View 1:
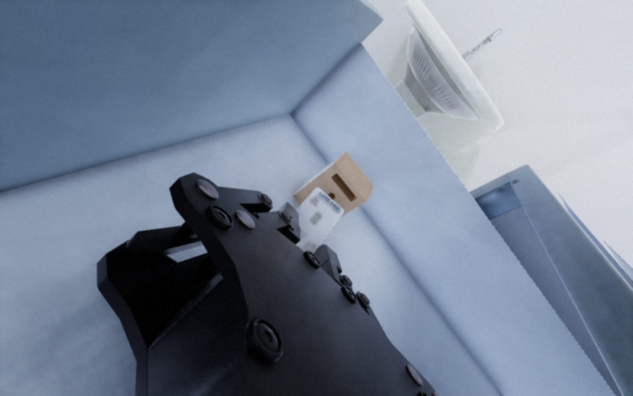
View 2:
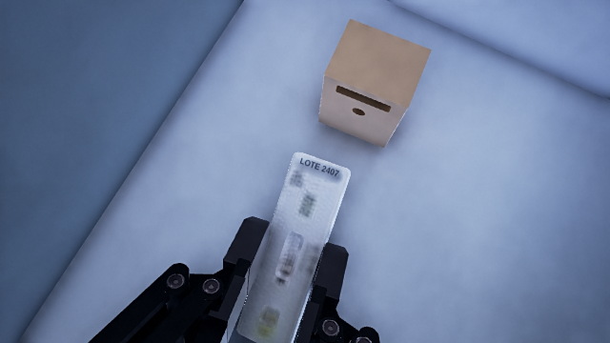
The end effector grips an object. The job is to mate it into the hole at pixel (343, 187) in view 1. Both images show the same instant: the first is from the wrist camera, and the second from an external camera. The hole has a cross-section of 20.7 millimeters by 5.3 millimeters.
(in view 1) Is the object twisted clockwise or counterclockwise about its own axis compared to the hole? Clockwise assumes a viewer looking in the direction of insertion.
Counterclockwise
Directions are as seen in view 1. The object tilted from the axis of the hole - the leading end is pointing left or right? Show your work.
Leading end at (330, 199)
20 mm back along its center line: (309, 225)
If it were straight, that would be at (316, 218)
The difference has a component of 8.8 px left
At about 1.92 px/mm, that's 8.8 / 1.92 = 4.6 mm
Its rear end leans asin(4.6 / 20) = 13° that way, so its leading end points right
Answer: Right
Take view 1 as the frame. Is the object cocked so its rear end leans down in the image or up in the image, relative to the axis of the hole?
Down
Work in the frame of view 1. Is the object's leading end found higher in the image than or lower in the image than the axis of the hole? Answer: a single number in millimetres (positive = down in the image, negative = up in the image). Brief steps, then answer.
Leading end at (330, 199), hole at (343, 187)
Gap along the axis ≈ 28.1 mm
Pushed straight in, it lands at (344, 180)
Its miss has a component of 7.5 px up in the image
Scale that way ≈ 1.44 px/mm
Offset = 7.5 / 1.44 = 5.2 mm
Answer: -5.2
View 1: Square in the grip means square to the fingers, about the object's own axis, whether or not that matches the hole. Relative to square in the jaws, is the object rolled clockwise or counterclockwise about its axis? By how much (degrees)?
11° counterclockwise
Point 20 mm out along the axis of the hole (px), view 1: (334, 201)
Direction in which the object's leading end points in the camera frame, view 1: [0.55, -0.64, 0.55]
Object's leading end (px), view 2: (323, 160)
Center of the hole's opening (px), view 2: (362, 98)
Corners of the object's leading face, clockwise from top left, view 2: (294, 150), (298, 151), (352, 170), (349, 170)
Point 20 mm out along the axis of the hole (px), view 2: (342, 147)
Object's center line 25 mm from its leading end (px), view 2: (299, 230)
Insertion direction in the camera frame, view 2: [0.40, -0.88, 0.26]
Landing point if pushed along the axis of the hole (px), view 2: (354, 90)
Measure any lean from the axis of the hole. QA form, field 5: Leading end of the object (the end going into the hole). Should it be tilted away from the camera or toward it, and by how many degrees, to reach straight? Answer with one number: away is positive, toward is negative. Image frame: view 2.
22°
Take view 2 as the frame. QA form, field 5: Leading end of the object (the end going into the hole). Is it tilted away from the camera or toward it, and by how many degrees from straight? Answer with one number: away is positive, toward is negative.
-22°
